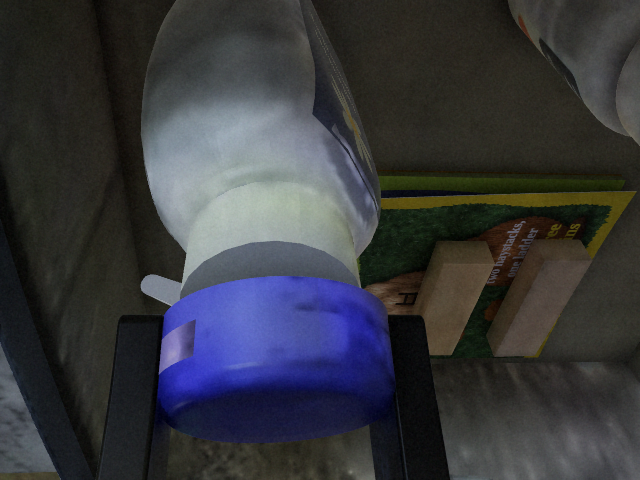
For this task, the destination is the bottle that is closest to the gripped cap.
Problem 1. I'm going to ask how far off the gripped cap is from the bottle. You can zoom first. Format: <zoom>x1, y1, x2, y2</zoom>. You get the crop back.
<zoom>90, 70, 470, 450</zoom>
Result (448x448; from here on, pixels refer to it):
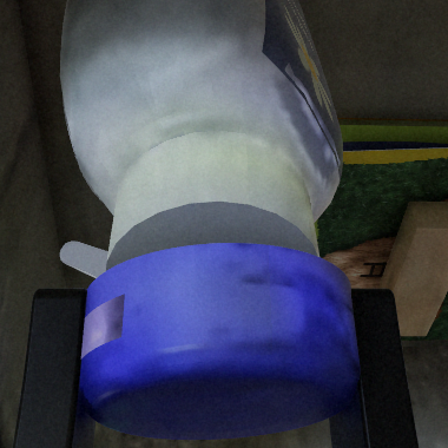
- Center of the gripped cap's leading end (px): [219, 298]
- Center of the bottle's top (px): [214, 280]
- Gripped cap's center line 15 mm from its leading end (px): [221, 396]
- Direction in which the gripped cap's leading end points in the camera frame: [-0.06, -0.86, 0.51]
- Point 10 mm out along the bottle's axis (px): [215, 328]
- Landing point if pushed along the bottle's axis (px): [218, 253]
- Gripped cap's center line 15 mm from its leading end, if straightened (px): [221, 382]
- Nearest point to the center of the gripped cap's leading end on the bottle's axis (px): [215, 325]
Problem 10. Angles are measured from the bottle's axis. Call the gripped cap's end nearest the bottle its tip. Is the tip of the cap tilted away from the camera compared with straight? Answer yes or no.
no
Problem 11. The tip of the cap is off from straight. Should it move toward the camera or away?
away
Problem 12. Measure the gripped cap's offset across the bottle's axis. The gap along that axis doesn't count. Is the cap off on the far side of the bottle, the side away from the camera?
No
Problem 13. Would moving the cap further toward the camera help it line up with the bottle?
No
